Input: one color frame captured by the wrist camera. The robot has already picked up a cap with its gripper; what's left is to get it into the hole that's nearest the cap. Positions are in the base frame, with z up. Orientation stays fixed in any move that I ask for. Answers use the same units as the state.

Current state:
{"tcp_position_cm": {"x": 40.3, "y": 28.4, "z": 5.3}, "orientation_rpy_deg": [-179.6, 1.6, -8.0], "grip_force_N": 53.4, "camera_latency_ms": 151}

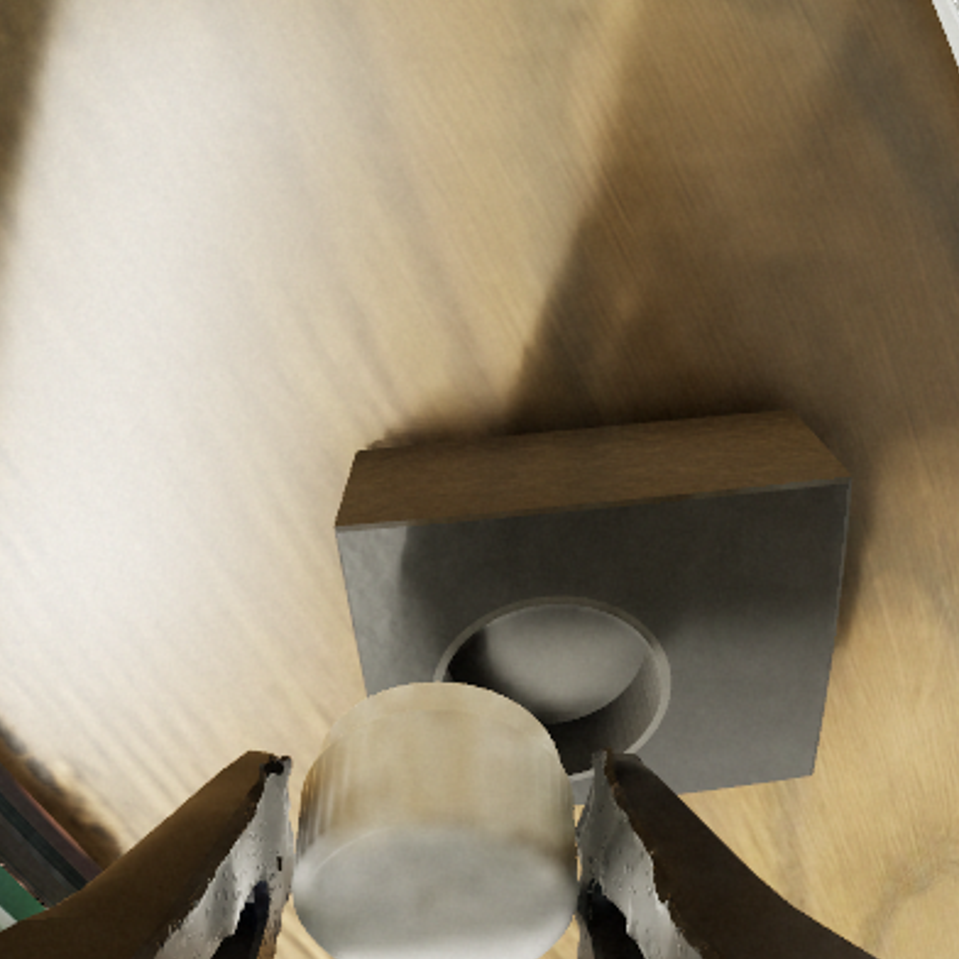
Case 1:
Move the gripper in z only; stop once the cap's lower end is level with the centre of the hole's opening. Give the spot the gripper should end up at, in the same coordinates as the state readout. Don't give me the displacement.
{"x": 40.3, "y": 28.4, "z": 3.1}
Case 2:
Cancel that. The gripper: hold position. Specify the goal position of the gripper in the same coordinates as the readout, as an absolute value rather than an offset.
{"x": 40.3, "y": 28.4, "z": 5.3}
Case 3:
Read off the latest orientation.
[-179.6, 1.6, -8.0]
